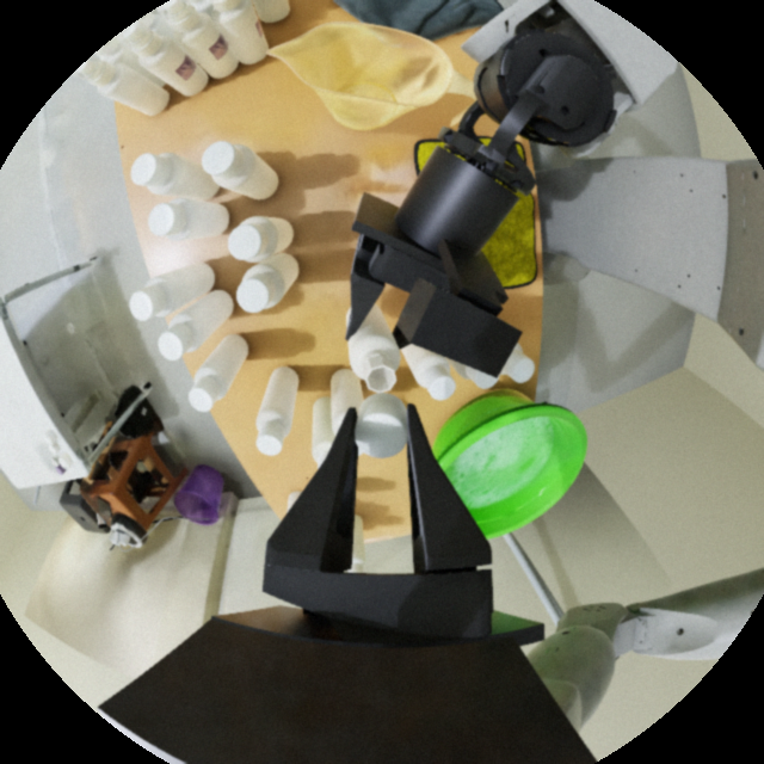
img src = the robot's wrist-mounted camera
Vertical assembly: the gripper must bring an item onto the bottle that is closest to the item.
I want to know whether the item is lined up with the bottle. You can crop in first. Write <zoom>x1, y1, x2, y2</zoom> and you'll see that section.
<zoom>310, 310, 460, 460</zoom>
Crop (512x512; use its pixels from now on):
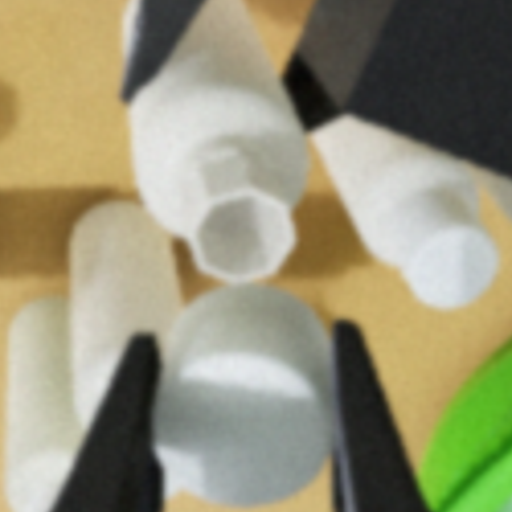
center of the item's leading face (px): (248, 357)
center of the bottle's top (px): (242, 237)
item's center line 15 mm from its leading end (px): (244, 407)
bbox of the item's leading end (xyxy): [166, 281, 331, 427]
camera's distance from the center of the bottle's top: 18.6 cm
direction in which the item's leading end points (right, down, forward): [0.04, -0.37, 0.93]
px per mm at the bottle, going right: 5.6
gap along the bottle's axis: 35 mm
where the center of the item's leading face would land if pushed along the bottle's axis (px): (221, 245)
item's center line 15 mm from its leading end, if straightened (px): (264, 418)

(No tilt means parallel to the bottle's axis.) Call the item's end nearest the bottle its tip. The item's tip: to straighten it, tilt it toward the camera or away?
Toward, by 10°.

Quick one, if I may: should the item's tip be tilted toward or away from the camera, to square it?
Toward

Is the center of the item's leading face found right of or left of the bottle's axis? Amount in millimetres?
4 mm left

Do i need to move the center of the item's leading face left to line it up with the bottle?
no
